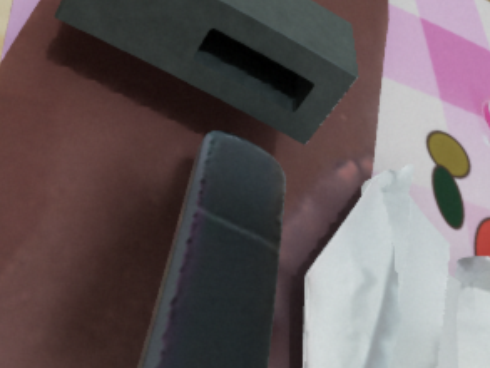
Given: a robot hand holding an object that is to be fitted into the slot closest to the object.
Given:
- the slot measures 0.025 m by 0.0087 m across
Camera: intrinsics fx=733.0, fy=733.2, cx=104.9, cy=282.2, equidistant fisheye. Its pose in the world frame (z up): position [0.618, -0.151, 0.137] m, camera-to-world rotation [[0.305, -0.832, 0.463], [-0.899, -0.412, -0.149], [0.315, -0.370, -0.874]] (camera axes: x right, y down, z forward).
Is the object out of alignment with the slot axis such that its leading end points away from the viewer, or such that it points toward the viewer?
Away

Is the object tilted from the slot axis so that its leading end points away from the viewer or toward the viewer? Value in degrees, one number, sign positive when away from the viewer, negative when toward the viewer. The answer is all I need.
+4
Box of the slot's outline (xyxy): [191, 27, 315, 113]

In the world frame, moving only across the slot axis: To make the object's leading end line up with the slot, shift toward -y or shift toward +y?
+y
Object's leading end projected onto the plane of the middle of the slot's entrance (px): (247, 136)

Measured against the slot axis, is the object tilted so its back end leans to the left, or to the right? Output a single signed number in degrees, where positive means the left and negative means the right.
+1

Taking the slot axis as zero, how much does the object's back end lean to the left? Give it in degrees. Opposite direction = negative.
+1

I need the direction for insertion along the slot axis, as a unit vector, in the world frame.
[0.97, 0.00, -0.26]
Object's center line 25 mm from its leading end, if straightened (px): (236, 219)
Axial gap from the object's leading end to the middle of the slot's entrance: 4.0 mm

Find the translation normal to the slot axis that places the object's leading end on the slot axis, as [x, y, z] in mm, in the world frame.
[4.0, 6.9, 14.5]

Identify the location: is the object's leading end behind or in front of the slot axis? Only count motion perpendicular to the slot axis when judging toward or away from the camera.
Behind

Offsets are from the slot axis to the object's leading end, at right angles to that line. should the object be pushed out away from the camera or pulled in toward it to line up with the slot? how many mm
pulled in toward the camera, 16.6 mm
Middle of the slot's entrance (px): (254, 71)

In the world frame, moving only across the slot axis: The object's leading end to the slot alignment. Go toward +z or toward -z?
+z
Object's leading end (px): (245, 146)
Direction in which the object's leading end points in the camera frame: [0.24, -0.65, 0.72]
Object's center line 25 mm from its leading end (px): (234, 211)
